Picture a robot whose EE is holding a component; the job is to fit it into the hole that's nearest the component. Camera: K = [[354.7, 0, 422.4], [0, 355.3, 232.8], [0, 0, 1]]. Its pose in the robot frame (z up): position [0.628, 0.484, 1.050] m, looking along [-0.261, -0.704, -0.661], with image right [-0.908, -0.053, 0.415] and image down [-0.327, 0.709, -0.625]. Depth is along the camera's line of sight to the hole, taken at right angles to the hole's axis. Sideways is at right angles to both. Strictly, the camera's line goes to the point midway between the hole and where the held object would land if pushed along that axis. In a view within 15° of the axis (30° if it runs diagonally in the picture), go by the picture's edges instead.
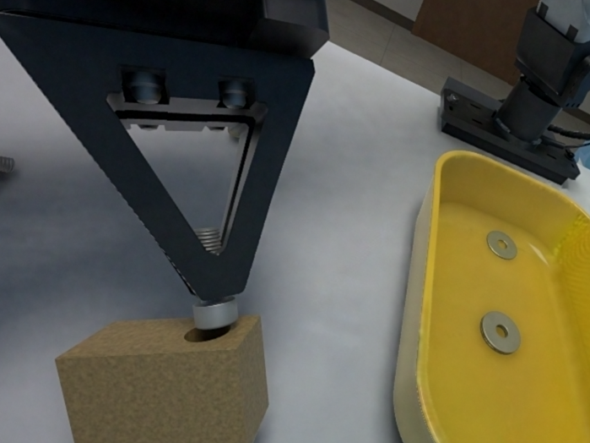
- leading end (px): (217, 323)
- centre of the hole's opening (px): (208, 331)
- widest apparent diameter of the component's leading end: 44 px
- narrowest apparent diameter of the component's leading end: 10 px
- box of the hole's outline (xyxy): [183, 322, 231, 342]
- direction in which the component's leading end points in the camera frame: [0.07, 0.99, 0.09]
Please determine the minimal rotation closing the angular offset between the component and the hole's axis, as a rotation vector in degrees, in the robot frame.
[-7, -4, 1]
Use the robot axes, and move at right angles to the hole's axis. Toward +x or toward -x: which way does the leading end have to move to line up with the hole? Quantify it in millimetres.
+x, 2.6 mm
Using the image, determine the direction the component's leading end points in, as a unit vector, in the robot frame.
[-0.41, 0.64, -0.65]
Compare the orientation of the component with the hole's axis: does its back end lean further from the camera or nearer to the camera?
further
